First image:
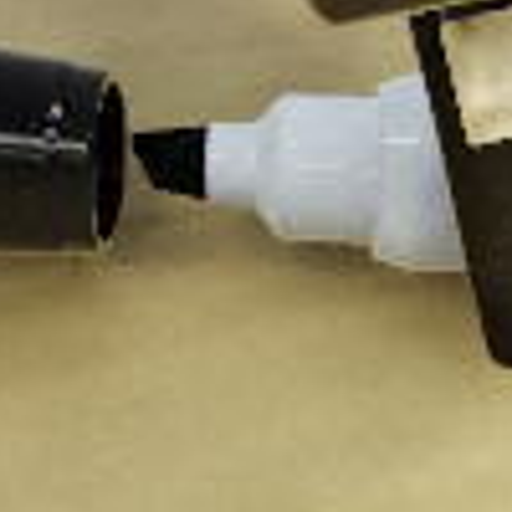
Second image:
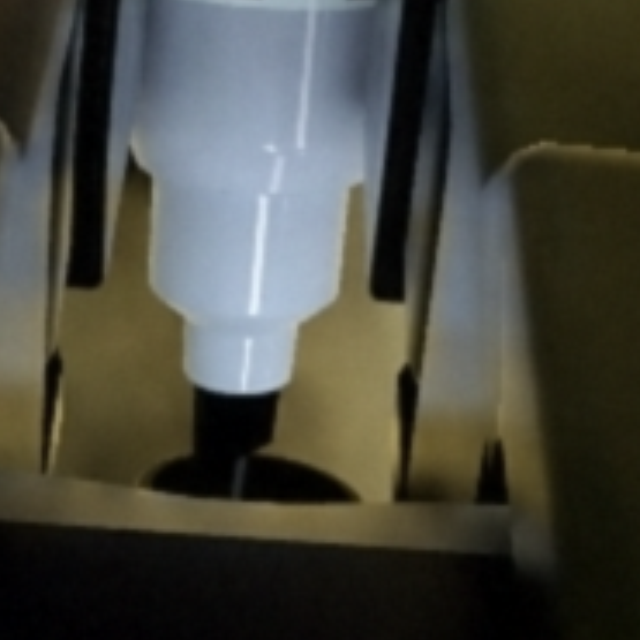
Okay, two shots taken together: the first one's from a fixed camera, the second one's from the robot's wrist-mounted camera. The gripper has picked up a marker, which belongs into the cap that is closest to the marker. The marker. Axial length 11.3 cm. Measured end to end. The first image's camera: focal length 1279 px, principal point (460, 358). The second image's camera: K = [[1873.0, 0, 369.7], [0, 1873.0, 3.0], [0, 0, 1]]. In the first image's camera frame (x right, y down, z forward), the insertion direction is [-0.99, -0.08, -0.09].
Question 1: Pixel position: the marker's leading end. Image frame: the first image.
(128, 151)
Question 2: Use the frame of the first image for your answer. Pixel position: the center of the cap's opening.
(110, 162)
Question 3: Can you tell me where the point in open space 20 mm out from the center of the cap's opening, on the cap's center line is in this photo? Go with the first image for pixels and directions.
(354, 184)
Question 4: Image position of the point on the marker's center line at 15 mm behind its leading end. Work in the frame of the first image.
(308, 160)
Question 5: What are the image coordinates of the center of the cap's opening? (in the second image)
(252, 495)
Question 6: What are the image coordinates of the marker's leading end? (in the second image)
(216, 474)
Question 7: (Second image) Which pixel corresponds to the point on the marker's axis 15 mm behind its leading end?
(232, 251)
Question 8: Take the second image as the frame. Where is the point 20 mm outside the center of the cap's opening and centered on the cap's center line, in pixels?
(292, 197)
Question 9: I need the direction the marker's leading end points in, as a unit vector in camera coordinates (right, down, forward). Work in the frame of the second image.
[-0.08, 0.98, 0.17]
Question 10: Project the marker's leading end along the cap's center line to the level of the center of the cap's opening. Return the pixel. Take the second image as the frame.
(214, 489)
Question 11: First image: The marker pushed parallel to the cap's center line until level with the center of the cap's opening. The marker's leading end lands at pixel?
(116, 150)
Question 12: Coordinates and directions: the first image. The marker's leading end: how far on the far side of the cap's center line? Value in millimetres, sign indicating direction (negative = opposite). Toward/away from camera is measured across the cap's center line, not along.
2.2
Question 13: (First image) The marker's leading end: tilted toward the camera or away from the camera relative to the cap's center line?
toward
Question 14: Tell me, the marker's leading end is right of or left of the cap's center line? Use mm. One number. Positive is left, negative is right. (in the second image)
2.4
